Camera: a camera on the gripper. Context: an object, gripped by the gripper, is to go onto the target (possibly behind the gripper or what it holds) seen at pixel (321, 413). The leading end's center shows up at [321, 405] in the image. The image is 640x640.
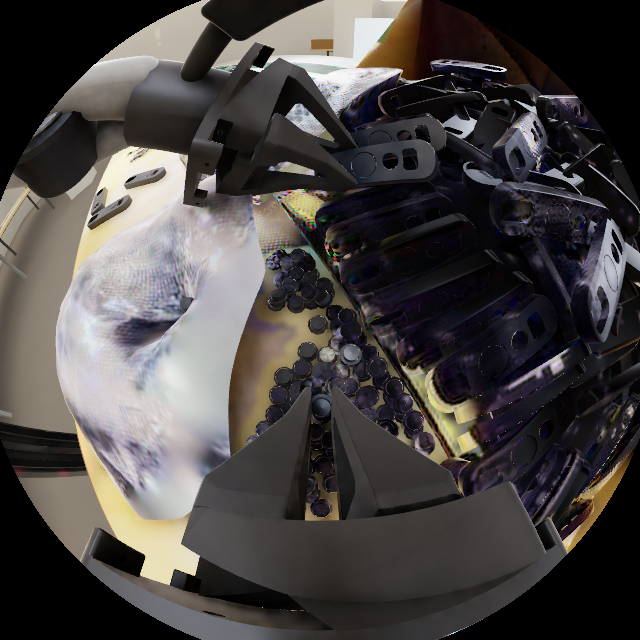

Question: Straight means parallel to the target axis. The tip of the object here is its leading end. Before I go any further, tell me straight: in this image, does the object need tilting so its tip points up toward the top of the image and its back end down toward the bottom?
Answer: No
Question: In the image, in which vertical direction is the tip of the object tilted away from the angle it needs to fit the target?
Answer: Up
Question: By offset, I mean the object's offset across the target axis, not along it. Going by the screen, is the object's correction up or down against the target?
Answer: The correction is down on the screen.
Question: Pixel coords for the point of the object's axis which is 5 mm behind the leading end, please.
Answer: [321, 407]
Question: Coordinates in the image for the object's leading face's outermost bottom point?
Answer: [321, 417]
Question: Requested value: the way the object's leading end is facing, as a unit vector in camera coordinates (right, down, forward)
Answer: [-0.03, 0.13, 0.99]
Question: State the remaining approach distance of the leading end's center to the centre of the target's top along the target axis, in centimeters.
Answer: Hard to tell from nearly end-on: probably 0.20 to 1.60 cm. A side view would settle it.
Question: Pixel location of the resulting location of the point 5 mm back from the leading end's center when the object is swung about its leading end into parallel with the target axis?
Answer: [321, 405]
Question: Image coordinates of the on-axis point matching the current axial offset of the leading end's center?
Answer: [321, 413]
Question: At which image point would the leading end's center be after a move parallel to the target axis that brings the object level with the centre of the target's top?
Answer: [321, 406]
